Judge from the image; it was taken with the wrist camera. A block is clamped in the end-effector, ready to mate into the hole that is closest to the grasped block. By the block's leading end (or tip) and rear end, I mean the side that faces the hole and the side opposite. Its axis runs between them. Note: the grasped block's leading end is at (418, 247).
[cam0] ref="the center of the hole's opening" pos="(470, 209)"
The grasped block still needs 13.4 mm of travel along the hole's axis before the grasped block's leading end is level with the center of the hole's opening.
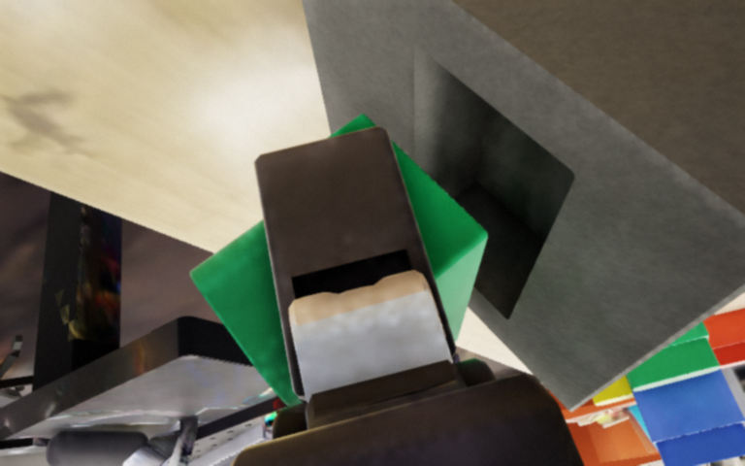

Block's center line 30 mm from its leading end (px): (306, 336)
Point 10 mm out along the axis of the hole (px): (435, 236)
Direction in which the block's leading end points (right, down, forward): [0.77, -0.59, 0.23]
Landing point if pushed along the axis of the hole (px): (464, 211)
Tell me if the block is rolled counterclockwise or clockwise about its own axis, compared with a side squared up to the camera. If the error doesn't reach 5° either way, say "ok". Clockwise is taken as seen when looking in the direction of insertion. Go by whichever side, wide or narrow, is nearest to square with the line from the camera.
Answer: Counterclockwise
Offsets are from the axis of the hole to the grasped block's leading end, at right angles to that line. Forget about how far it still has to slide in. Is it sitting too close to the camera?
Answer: No
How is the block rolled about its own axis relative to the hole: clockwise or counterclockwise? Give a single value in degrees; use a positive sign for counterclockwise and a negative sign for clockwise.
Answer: -1
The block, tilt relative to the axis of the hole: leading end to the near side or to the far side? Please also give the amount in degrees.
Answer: Near side, 1°
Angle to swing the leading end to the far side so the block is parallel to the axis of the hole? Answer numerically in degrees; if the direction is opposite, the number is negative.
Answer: +1
